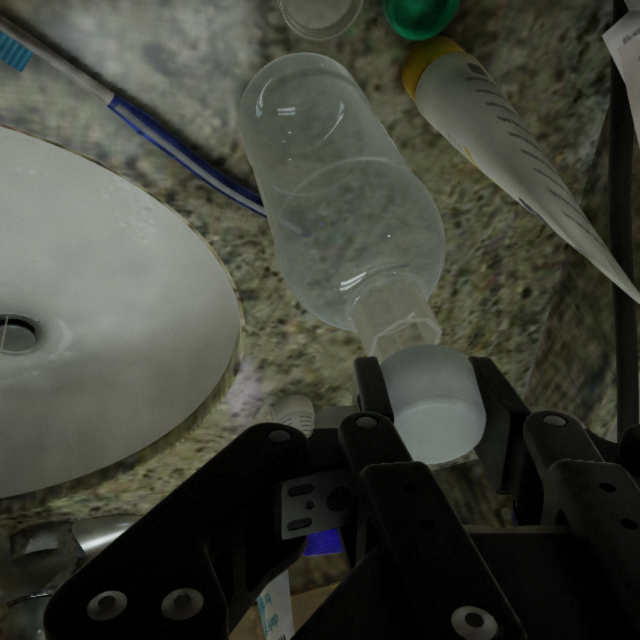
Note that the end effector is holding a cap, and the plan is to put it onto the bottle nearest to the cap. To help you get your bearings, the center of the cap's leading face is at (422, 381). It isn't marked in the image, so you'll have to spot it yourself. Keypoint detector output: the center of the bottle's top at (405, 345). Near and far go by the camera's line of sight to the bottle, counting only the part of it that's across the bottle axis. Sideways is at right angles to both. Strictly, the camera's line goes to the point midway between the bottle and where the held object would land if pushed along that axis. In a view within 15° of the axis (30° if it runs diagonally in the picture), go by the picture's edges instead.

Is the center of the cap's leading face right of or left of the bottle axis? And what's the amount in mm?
0 mm

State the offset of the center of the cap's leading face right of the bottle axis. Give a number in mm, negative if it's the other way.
0

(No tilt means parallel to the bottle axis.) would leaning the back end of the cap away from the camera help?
yes
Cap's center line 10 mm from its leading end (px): (428, 408)
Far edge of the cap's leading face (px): (435, 412)
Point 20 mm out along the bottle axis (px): (428, 397)
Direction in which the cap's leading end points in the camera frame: [-0.02, -0.64, 0.77]
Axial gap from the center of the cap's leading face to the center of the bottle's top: 15 mm
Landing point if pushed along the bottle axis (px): (406, 344)
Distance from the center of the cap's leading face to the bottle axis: 0 mm
